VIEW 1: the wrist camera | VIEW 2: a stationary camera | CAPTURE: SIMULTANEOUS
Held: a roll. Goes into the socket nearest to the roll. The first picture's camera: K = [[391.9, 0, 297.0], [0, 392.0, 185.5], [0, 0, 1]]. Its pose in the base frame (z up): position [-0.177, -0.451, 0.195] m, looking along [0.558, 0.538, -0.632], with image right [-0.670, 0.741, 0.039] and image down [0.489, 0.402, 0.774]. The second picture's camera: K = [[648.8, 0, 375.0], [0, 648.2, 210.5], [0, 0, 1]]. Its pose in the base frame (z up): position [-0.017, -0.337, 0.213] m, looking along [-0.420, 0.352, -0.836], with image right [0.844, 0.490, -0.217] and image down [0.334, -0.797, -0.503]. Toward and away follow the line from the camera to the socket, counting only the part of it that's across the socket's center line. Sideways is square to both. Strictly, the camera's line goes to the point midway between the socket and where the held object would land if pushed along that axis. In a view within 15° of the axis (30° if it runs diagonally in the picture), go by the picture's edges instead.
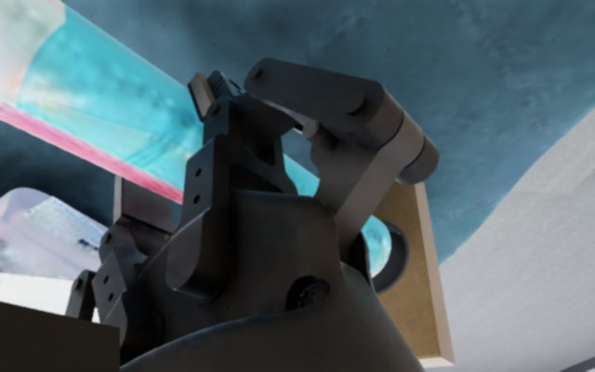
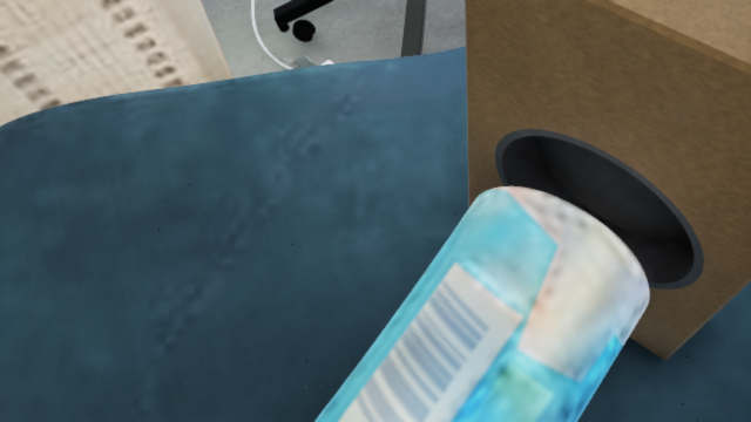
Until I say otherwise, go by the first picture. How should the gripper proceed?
Tilt the roll's tail end 4.8° up in the image, pivoting on its leading end. Then guide it straight in.
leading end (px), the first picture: (361, 250)
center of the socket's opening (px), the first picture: (369, 257)
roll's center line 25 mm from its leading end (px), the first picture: (338, 237)
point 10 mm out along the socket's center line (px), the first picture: (361, 251)
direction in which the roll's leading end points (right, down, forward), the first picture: [0.65, 0.42, 0.63]
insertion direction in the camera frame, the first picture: [0.60, 0.49, 0.63]
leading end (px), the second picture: (560, 246)
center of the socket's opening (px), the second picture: (589, 212)
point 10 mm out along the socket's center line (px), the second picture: (567, 242)
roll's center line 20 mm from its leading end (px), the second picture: (517, 311)
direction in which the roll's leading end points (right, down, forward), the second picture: [0.60, -0.73, 0.34]
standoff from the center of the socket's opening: 12 mm
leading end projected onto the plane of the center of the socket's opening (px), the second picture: (587, 211)
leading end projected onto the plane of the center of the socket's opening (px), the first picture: (370, 256)
